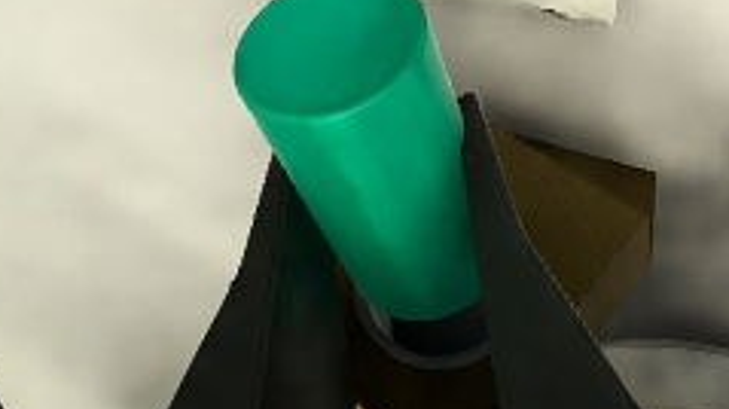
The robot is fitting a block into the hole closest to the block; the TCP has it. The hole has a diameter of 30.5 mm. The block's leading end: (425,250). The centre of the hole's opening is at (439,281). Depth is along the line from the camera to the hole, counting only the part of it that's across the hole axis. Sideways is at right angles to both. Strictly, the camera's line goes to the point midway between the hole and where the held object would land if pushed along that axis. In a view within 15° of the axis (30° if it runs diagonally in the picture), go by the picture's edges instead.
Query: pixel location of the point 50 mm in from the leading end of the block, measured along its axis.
(344,83)
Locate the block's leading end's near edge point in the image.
(459,313)
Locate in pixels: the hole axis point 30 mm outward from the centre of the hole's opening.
(405,217)
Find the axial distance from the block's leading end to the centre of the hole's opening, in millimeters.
15 mm
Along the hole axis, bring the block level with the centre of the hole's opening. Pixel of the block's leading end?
(441,279)
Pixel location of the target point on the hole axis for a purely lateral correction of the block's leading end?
(423,252)
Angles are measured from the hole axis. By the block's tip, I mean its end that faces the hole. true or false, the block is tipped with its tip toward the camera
true
